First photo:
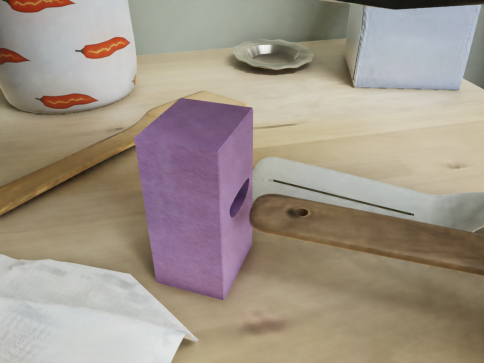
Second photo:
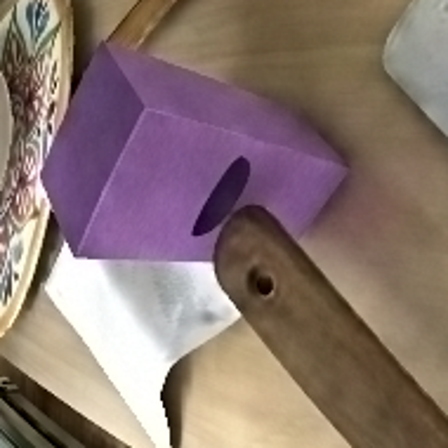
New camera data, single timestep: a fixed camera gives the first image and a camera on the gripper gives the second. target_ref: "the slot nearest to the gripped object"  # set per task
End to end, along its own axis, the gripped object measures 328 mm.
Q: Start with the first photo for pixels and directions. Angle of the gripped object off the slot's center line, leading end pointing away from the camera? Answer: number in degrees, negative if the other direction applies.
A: -1

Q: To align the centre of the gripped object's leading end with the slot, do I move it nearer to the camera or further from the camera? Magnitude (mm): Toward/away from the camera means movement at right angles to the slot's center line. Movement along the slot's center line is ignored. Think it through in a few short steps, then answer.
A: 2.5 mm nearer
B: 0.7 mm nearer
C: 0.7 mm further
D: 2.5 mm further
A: The first photo: leading end at (252, 211), slot at (239, 199)
The second photo: leading end at (233, 229), slot at (223, 198)
Let g be the gap along the axis, d the offset away from the first photo's camera, and s the offset downward in the first photo
s ≈ 4.5 mm
In the first photo it looks 7.3 mm out along the axis: 0.96 g + 0.27 d = 7.3
In the second photo it looks -3.1 mm across the axis (right is positive): 0.99 d - 0.13 s = -3.1
Solving: g = 8.3 mm, d = -2.5 mm
=> D

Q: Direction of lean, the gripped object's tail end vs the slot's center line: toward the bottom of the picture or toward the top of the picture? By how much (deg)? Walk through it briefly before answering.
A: Leading end at (252, 211)
50 mm back along its center line: (355, 231)
If it were straight, that would be at (355, 232)
The difference has a component of 0.2 px toward the top of the picture
At about 2.17 px/mm, that's 0.2 / 2.17 = 0.1 mm
Its tail end leans asin(0.1 / 50) = 0° that way
=> 0 degrees

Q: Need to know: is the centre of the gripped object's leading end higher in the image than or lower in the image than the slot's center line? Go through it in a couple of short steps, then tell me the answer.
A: Leading end at (252, 211), slot at (239, 199)
Gap along the axis ≈ 8.3 mm
Pushed straight in, it lands at (236, 207)
Its miss has a component of 9.1 px toward the bottom of the picture
Scale that way ≈ 2.0 px/mm
Offset = 9.1 / 2.0 = 4.6 mm
=> Lower
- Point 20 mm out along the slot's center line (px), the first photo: (278, 206)
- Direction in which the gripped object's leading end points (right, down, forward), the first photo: [-0.95, -0.17, 0.27]
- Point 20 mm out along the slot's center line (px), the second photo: (256, 241)
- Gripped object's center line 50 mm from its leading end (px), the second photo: (332, 351)
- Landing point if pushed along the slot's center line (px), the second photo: (220, 211)

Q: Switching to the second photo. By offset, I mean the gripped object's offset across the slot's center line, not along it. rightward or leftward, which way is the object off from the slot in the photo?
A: leftward

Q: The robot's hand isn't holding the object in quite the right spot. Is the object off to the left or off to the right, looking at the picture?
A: It's off to the left.
